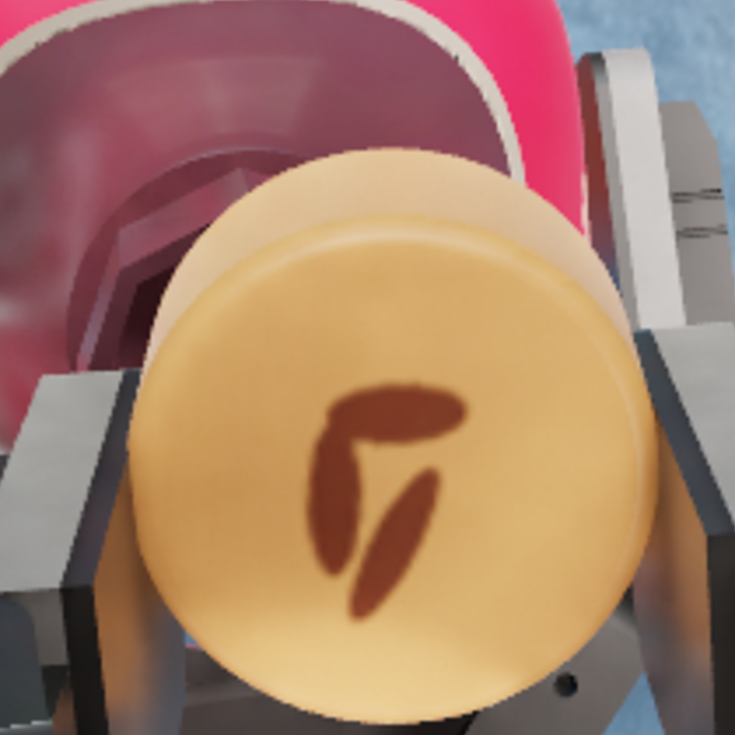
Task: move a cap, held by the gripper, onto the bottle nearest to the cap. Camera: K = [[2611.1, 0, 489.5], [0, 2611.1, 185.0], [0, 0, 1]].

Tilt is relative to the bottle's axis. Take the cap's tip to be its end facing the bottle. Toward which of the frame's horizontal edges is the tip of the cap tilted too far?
Toward the top edge
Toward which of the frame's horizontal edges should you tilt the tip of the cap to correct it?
Toward the bottom edge
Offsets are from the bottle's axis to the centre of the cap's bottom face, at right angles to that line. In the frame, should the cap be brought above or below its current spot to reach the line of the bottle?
Below
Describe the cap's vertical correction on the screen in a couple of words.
Move it down
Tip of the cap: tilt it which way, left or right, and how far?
6° to the left
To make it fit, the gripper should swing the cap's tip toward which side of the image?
Left
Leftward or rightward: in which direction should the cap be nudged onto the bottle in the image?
Leftward
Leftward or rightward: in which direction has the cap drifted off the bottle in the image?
Rightward
